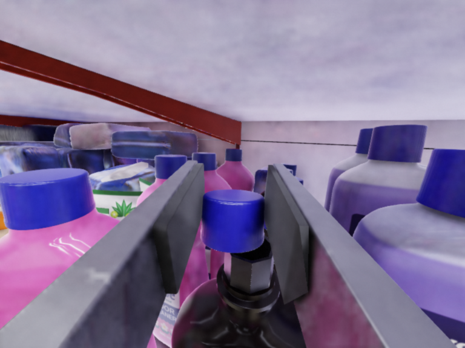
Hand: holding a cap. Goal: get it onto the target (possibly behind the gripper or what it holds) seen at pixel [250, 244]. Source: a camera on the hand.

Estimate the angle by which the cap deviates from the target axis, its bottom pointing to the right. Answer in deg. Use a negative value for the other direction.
1
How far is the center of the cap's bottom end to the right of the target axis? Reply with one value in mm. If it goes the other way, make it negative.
-8.4
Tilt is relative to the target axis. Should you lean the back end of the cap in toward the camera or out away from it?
toward
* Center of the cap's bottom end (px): (232, 235)
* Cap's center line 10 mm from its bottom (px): (233, 214)
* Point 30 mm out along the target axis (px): (254, 181)
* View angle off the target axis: 55°
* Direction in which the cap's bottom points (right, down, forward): [-0.04, 1.00, 0.09]
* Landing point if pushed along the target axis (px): (231, 243)
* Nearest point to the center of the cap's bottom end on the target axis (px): (250, 236)
